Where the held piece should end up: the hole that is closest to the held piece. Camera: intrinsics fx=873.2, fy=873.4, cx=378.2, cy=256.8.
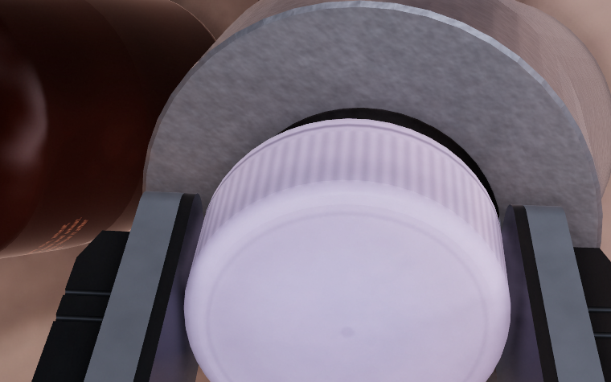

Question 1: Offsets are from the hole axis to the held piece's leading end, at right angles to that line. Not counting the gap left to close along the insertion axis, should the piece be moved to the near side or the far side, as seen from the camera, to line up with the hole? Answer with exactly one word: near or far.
far
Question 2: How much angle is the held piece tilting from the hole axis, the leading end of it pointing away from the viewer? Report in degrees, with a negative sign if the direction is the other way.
-1
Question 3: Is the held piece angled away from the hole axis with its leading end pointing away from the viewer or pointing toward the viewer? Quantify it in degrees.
1 degree toward
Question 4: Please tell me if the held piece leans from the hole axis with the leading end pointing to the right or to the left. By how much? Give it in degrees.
8 degrees left
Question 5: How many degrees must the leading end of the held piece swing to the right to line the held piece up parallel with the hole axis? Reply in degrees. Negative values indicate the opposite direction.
8
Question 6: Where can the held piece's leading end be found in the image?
(352, 249)
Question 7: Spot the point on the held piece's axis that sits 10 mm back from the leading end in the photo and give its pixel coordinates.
(351, 291)
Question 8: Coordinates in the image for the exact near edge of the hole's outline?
(398, 112)
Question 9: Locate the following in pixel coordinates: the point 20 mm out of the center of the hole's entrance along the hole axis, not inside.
(348, 303)
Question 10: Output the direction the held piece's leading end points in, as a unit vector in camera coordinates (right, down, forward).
[-0.01, -0.56, 0.83]
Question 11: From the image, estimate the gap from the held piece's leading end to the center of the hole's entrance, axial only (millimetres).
15.6
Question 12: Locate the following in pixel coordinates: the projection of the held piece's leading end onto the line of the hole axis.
(353, 287)
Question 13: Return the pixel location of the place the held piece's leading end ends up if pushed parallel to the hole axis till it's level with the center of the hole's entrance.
(366, 199)
